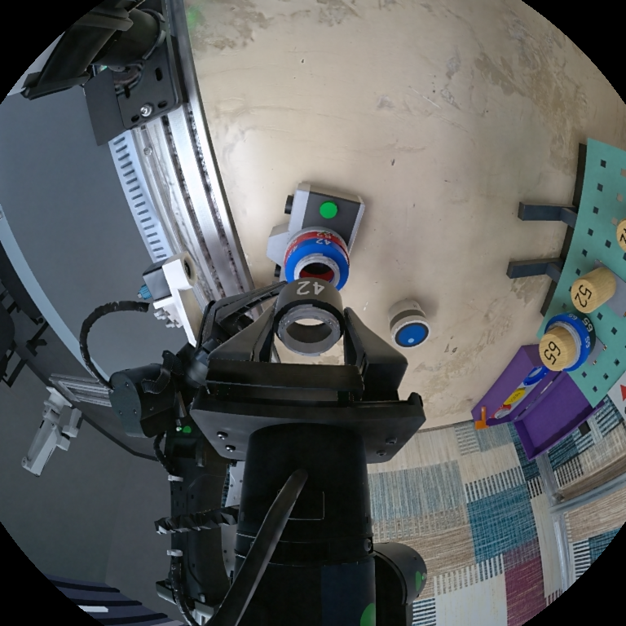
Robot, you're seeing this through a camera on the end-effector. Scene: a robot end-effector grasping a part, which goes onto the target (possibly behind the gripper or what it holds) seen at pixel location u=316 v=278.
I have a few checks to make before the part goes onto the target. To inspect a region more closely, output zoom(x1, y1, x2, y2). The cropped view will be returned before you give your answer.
zoom(240, 220, 400, 380)
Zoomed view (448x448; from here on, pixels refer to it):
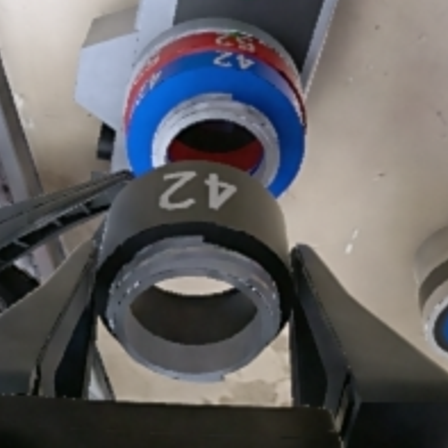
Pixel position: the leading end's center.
(195, 236)
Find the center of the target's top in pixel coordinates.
(215, 163)
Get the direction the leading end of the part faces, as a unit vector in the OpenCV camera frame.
[0.01, -0.65, 0.76]
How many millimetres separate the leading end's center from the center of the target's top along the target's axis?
42 mm
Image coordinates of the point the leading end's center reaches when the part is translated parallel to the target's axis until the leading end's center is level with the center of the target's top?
(199, 154)
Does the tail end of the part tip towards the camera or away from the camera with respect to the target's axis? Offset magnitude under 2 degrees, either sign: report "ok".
ok
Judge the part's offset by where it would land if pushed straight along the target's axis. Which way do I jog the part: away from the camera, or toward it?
away
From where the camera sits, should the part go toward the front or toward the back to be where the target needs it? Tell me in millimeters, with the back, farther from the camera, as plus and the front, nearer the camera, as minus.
+3 mm
